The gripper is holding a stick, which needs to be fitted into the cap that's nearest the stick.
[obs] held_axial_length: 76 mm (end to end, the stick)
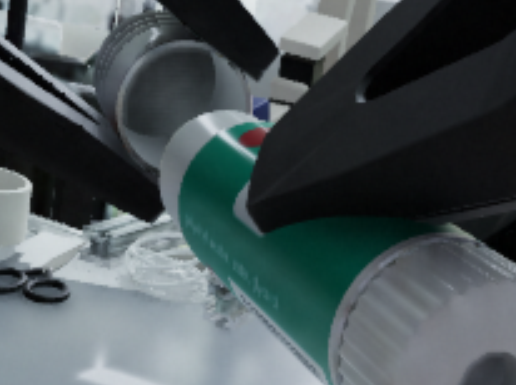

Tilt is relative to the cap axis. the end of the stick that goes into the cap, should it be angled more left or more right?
right
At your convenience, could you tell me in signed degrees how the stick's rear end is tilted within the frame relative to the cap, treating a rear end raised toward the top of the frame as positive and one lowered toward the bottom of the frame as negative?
+3°
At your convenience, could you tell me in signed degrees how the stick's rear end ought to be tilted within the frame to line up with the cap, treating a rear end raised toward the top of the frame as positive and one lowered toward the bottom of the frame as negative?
-3°
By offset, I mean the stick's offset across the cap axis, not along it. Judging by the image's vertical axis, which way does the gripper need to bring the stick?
Up
